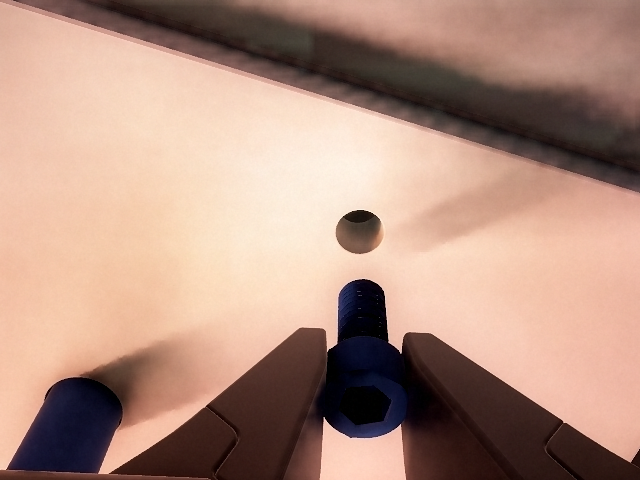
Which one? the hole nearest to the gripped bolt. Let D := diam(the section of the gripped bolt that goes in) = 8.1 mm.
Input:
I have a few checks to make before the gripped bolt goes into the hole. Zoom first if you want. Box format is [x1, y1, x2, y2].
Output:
[180, 130, 480, 430]
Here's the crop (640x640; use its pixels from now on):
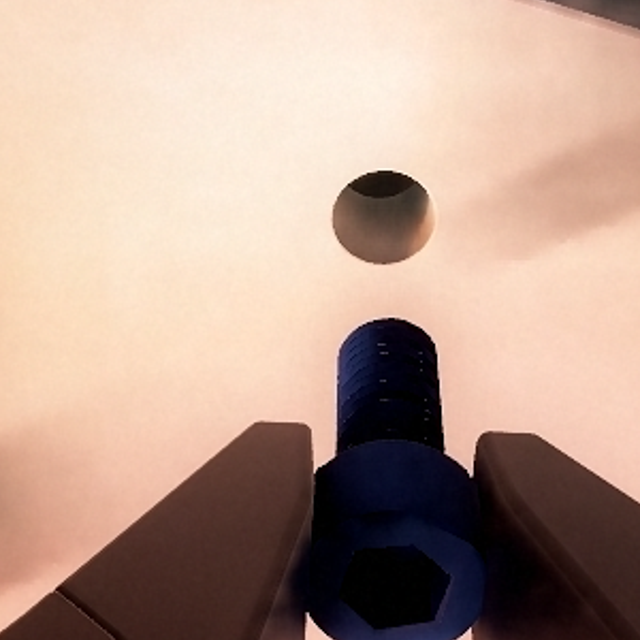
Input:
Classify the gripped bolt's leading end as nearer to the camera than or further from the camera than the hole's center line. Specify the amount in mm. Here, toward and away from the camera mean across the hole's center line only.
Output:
Further, 5 mm
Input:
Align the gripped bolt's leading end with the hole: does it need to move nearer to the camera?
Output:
Yes
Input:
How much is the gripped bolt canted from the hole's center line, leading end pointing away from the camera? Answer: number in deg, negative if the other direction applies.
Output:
-1
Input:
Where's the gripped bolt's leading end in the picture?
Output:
(387, 356)
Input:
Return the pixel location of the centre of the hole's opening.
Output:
(384, 218)
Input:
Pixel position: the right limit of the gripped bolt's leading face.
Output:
(437, 354)
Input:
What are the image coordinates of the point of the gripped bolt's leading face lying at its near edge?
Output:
(384, 313)
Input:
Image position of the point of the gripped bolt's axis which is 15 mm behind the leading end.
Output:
(390, 466)
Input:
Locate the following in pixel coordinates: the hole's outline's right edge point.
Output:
(435, 215)
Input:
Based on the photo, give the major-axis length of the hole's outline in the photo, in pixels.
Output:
101 px
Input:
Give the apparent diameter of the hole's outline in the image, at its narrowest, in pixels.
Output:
90 px
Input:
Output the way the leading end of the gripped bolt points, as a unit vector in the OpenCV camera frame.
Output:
[0.03, -0.46, 0.89]
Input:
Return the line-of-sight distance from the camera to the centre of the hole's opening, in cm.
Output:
13.7 cm
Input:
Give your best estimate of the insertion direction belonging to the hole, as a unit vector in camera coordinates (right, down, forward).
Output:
[0.02, -0.44, 0.90]
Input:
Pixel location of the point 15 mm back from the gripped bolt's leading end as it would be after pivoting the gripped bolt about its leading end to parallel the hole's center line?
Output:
(393, 462)
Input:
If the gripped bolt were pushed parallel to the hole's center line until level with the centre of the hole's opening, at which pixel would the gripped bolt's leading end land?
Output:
(382, 273)
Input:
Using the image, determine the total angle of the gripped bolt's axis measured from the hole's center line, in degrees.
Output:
1 degree
